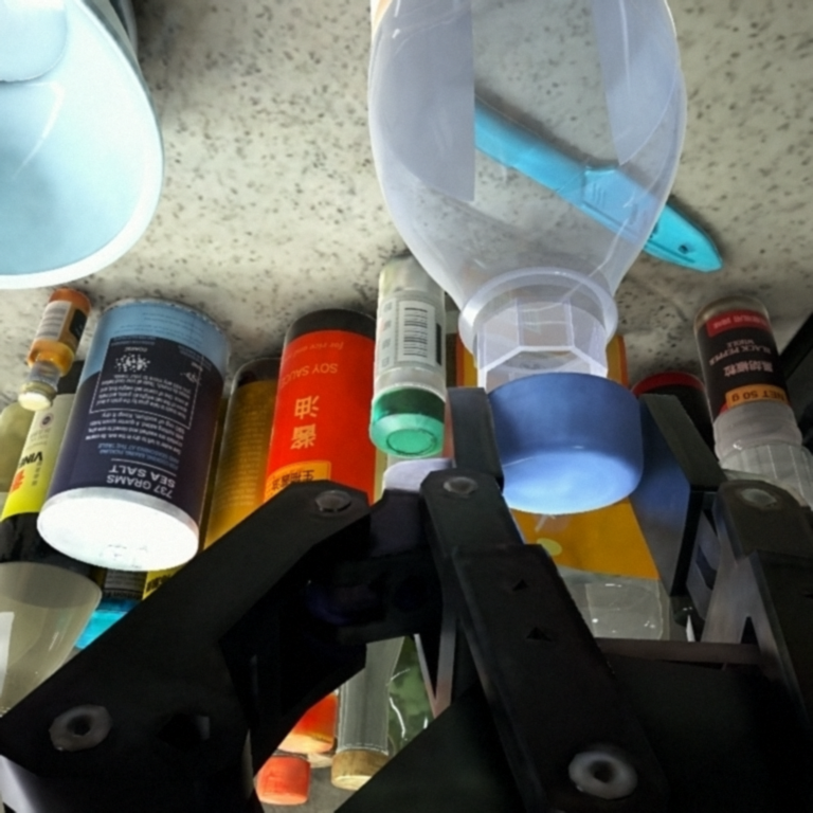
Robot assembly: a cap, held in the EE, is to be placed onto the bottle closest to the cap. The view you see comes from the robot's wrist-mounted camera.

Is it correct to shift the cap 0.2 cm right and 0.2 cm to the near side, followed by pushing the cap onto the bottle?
Not yet. That move goes the wrong way. Tilt the cap's tail end 5° to the near side, pivoting on its leading end. Shift the cap 0.2 cm left and 0.2 cm to the near side. Then push it straight on.
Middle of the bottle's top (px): [541, 385]
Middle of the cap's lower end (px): [555, 414]
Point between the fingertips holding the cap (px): [555, 434]
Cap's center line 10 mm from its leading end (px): [558, 459]
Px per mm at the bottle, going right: 5.1
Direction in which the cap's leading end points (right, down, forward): [0.03, -0.87, 0.50]
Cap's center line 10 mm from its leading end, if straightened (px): [559, 457]
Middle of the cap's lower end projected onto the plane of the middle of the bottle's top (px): [553, 390]
